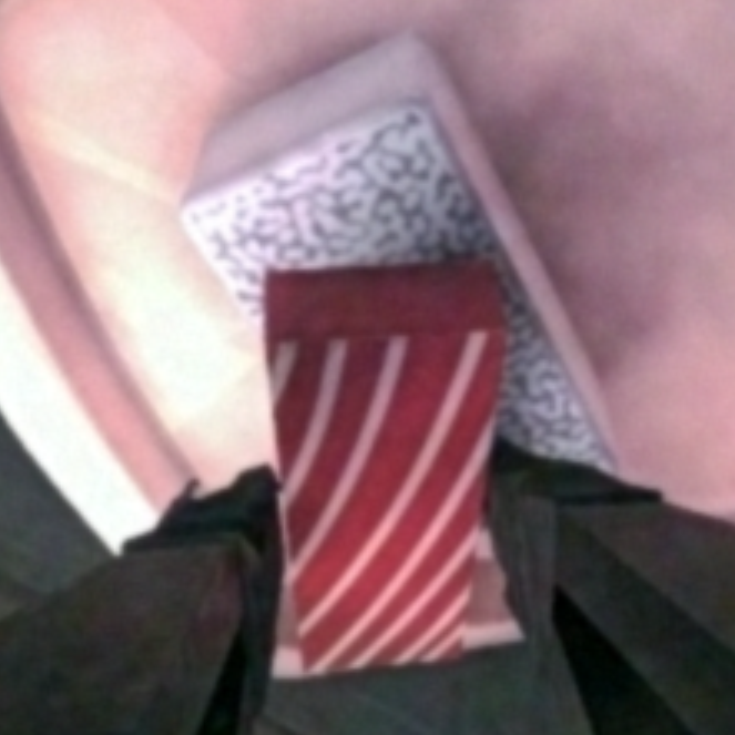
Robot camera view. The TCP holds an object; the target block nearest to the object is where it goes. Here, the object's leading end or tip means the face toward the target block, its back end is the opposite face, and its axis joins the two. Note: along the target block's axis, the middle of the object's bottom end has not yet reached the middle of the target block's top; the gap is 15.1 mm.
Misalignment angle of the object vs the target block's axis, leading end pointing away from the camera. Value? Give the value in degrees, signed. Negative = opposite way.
-13

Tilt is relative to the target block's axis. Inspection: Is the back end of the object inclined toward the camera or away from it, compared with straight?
The back end is inclined 13° away from the camera.

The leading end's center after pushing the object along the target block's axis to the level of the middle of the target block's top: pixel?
[379, 394]

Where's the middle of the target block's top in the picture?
[416, 366]

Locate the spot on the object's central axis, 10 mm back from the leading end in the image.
[382, 528]

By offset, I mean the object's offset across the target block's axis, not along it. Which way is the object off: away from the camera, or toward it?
away

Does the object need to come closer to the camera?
Yes.

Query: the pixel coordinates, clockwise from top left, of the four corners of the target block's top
[163, 217], [423, 91], [626, 490], [410, 561]

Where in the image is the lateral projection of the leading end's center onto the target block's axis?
[416, 436]

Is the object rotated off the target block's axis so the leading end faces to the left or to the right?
left

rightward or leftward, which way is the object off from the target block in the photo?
leftward

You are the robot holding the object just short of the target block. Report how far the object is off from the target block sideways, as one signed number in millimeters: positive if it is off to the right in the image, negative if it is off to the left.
-5.1 mm

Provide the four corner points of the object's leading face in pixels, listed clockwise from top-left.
[263, 262], [492, 251], [451, 595], [301, 604]

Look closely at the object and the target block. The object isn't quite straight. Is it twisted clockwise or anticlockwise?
clockwise

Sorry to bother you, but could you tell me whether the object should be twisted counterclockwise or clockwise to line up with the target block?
Counterclockwise

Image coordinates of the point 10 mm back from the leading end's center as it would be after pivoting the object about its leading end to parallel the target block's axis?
[375, 518]

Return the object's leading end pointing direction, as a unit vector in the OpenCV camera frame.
[-0.06, -0.81, 0.59]

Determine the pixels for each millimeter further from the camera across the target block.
5.7

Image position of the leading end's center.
[377, 465]
